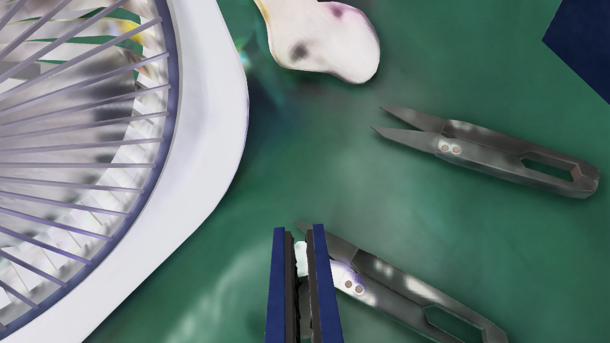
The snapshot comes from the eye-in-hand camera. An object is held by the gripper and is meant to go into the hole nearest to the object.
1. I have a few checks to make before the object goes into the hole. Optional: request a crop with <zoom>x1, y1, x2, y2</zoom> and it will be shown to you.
<zoom>250, 220, 350, 320</zoom>
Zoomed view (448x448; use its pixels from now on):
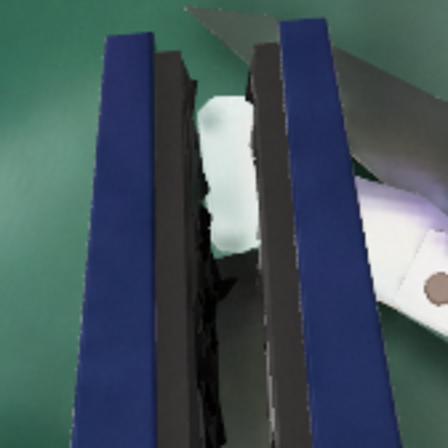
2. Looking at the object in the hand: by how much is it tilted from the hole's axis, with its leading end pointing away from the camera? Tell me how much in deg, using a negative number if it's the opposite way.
-13
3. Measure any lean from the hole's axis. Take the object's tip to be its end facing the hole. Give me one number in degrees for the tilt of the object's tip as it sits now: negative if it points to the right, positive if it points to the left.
+7°
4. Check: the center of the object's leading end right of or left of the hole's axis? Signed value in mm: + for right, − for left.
4
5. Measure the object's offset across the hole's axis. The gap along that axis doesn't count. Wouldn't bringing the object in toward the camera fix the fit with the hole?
No
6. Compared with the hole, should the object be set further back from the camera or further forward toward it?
Further back
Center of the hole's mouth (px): [204, 297]
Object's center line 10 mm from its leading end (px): [232, 134]
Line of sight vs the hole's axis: 47 deg
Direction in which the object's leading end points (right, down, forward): [0.09, 0.96, 0.27]
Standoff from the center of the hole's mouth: 7 mm
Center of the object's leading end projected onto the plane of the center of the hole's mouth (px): [258, 307]
